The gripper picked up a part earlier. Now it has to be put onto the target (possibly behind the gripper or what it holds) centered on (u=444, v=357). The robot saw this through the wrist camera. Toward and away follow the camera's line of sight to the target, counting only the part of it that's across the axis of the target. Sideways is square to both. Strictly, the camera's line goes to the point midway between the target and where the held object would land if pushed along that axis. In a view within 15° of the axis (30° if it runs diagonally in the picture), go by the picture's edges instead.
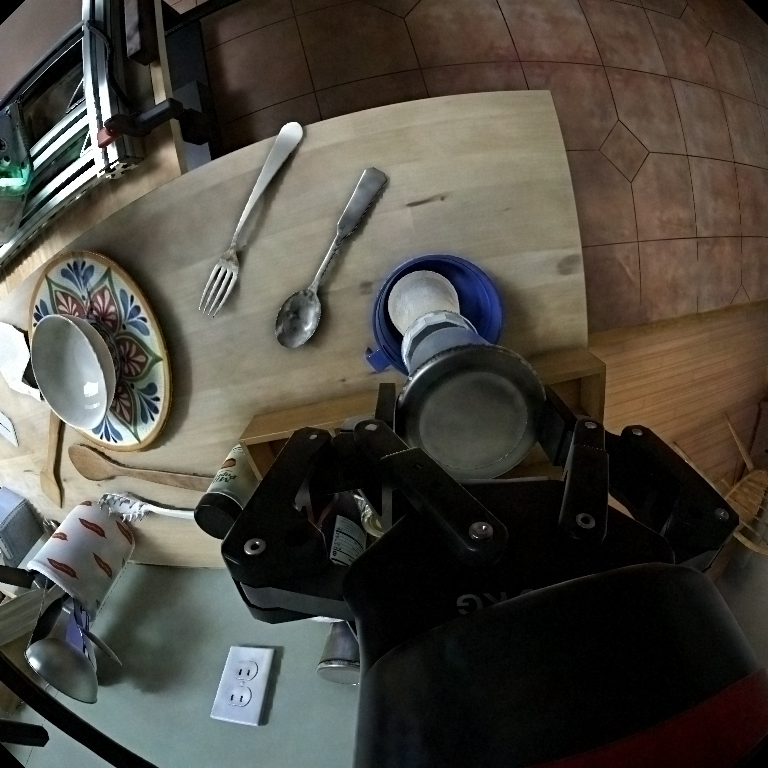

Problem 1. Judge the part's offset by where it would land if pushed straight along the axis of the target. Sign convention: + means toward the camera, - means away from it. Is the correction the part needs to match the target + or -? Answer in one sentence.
The correction is +.

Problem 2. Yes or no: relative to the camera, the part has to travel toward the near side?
Yes

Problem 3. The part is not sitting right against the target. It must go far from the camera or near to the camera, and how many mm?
Near to the camera, by 7.2 mm.

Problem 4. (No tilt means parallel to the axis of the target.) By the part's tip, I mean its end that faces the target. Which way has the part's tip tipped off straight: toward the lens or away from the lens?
Away from the lens, by 2°.

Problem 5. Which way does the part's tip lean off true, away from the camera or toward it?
Away

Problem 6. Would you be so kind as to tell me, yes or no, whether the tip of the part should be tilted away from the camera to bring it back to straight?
No

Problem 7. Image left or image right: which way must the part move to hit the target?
Image left
